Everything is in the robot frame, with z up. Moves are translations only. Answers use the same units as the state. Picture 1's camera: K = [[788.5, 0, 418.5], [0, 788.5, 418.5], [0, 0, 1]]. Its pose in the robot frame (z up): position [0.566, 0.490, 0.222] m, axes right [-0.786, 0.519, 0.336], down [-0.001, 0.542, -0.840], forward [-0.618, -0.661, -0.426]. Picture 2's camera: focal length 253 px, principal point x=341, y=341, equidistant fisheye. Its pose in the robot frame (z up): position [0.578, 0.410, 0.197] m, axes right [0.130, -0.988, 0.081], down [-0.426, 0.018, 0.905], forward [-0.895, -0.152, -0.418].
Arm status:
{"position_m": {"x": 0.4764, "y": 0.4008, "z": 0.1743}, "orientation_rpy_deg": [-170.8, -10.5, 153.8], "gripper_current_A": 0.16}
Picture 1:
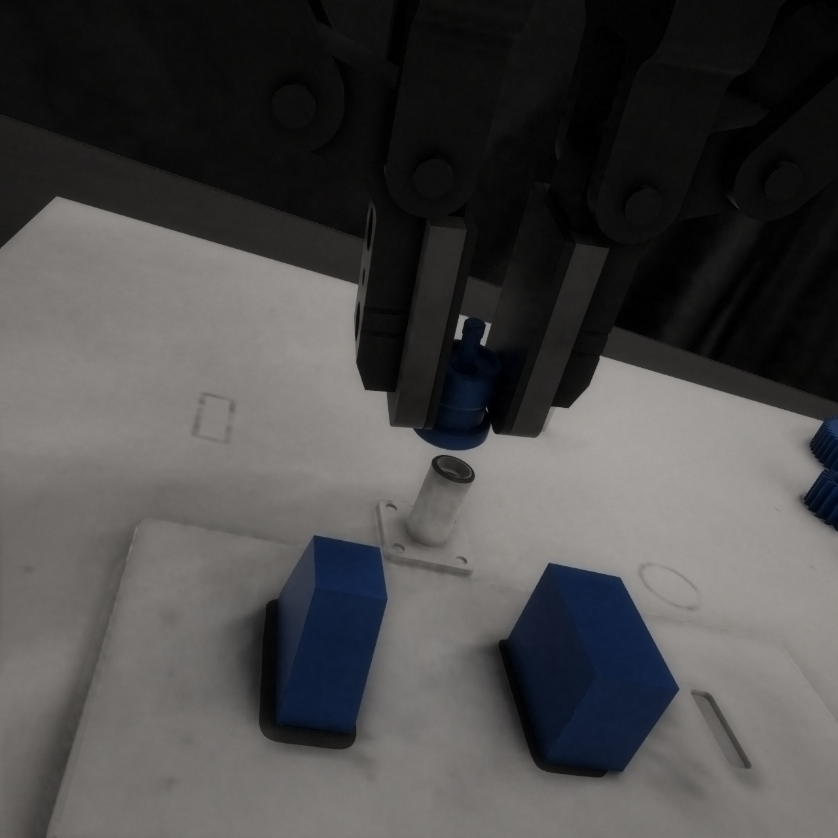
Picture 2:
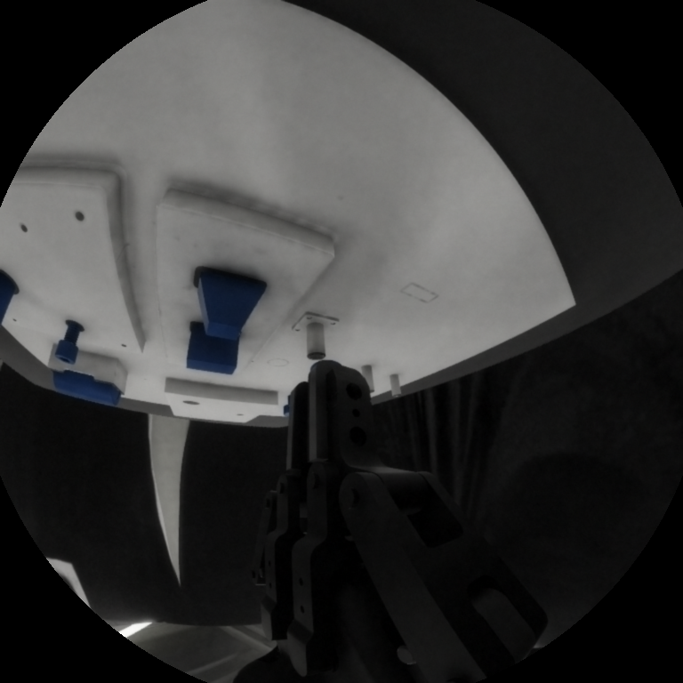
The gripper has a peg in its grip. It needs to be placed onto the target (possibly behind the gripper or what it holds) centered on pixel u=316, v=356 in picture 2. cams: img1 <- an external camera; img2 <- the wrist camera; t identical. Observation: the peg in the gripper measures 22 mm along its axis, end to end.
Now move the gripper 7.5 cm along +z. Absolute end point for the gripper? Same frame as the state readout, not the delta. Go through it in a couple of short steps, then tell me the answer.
Now at {"x": 0.4764, "y": 0.4008, "z": 0.1743}
Move by {"x": 0.0000, "y": 0.0000, "z": 0.0750}
x: 0.4764 + 0.0000 = 0.4764
y: 0.4008 + 0.0000 = 0.4008
z: 0.1743 + 0.0750 = 0.2493
Final answer: {"x": 0.4764, "y": 0.4008, "z": 0.2493}
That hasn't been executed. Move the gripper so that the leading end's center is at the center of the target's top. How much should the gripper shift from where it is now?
{"x": -0.0011, "y": 0.0041, "z": -0.0059}
